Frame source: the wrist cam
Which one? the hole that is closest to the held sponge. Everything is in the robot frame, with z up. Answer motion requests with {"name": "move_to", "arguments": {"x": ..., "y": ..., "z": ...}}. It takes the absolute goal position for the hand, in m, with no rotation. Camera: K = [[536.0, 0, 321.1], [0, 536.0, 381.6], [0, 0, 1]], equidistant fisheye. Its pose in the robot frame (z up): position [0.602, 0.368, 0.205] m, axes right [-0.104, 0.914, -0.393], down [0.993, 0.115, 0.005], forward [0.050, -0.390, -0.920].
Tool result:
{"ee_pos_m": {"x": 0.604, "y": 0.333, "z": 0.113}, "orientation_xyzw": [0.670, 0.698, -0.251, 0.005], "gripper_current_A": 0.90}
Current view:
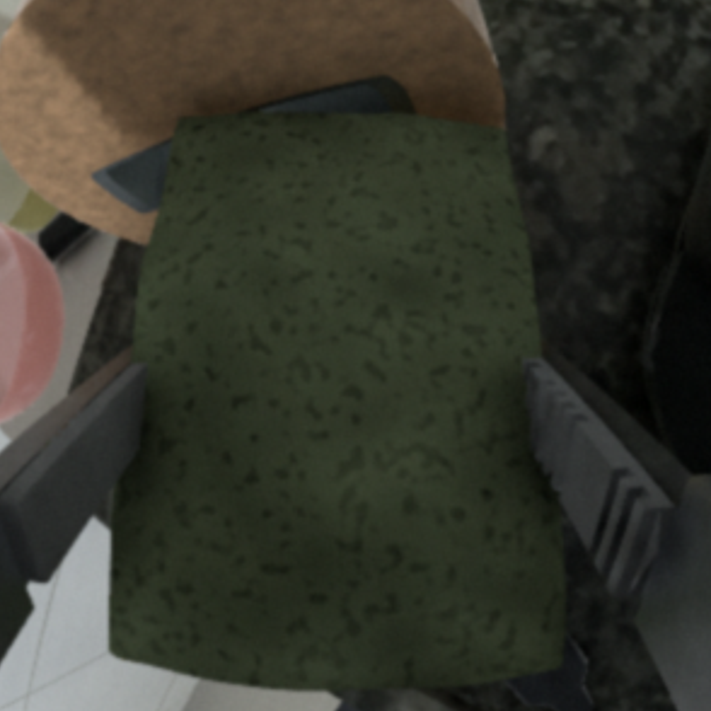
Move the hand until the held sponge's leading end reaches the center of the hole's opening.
{"name": "move_to", "arguments": {"x": 0.606, "y": 0.307, "z": 0.113}}
